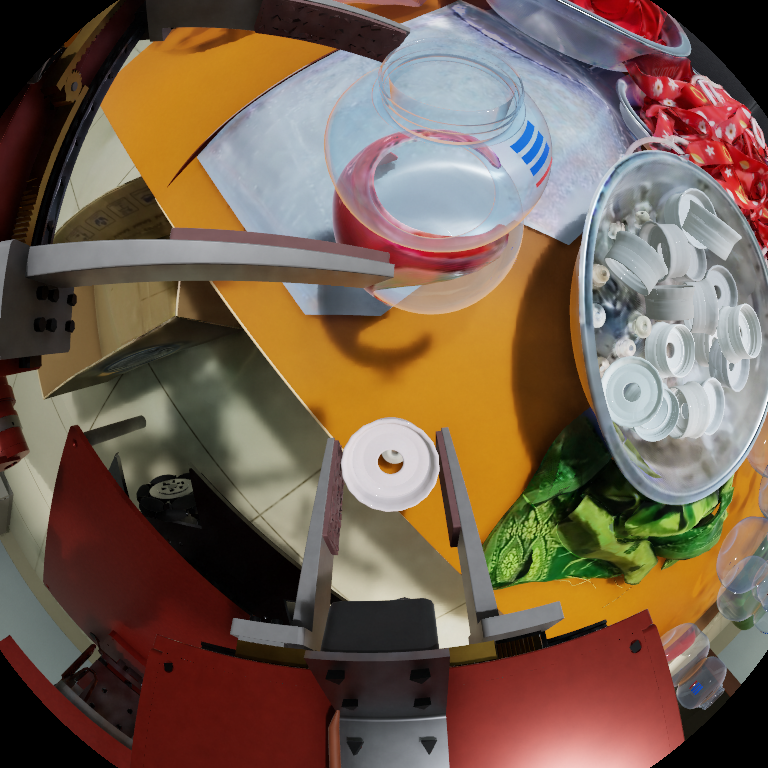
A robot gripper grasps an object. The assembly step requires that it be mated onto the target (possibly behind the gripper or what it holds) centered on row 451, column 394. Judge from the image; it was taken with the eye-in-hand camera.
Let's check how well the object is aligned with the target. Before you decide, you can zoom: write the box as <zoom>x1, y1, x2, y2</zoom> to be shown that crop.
<zoom>320, 390, 430, 500</zoom>
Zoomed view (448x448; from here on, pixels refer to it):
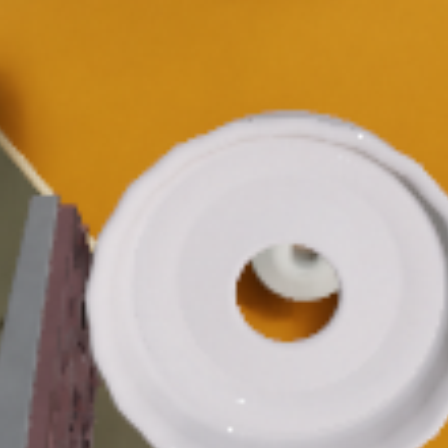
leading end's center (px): (290, 263)
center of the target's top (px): (303, 251)
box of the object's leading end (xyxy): [135, 110, 445, 406]
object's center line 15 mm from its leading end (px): (287, 296)
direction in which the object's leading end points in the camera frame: [0.05, -0.05, 1.00]
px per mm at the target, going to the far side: 6.1
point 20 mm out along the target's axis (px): (300, 296)
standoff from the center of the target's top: 26.7 mm
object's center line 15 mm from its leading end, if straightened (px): (286, 302)
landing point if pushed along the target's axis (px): (295, 207)

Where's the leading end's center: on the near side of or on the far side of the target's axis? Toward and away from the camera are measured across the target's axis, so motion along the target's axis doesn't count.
near side

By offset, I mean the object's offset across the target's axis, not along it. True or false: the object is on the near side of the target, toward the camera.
True

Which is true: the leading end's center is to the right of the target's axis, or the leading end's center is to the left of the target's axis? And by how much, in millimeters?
left, 1.7 mm

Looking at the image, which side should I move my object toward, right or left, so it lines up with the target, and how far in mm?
Right, 1.7 mm
